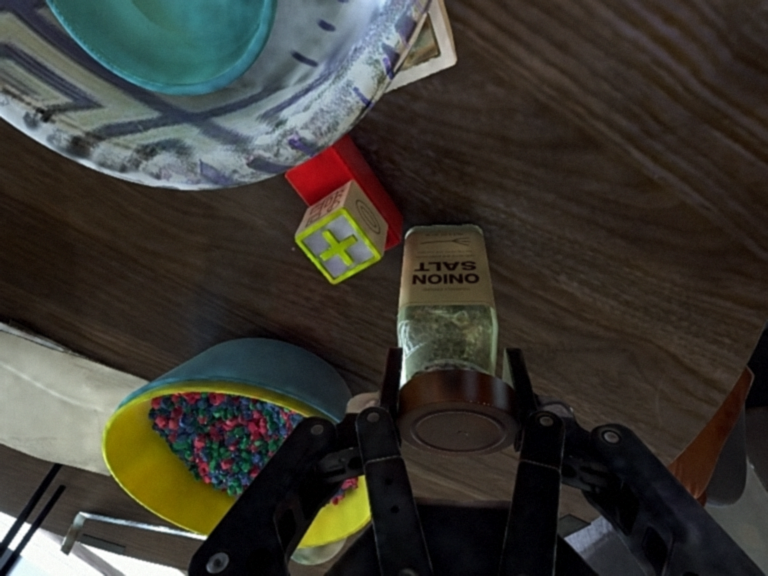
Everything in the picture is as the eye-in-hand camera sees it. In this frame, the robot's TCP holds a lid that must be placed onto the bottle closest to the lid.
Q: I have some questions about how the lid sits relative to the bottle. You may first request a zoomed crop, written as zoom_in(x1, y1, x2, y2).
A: zoom_in(350, 290, 570, 510)
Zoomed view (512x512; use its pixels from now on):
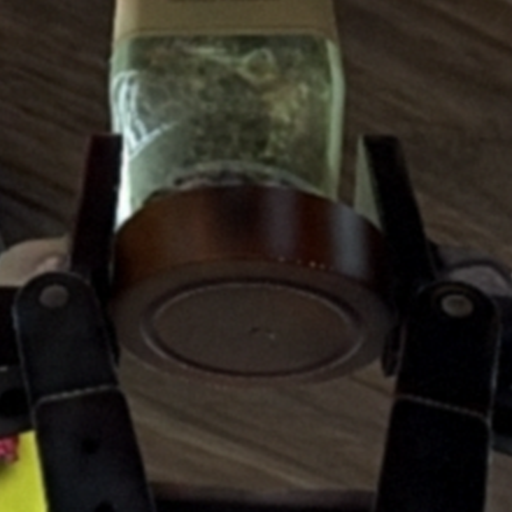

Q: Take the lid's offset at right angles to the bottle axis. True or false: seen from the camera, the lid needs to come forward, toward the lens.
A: False

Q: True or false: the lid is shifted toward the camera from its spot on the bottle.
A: True

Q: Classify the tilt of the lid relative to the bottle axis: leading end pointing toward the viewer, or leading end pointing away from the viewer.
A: Toward
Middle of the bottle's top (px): (229, 239)
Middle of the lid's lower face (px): (248, 260)
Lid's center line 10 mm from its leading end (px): (250, 318)
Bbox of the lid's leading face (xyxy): [110, 183, 391, 325]
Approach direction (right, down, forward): [0.09, -0.59, 0.80]
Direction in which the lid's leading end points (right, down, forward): [0.08, -0.73, 0.68]
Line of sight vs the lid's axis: 60.5 degrees
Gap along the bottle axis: 11.3 mm
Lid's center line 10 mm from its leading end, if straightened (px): (250, 311)
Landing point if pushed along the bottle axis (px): (245, 208)
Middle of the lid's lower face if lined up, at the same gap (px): (230, 291)
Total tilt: 10.5 degrees
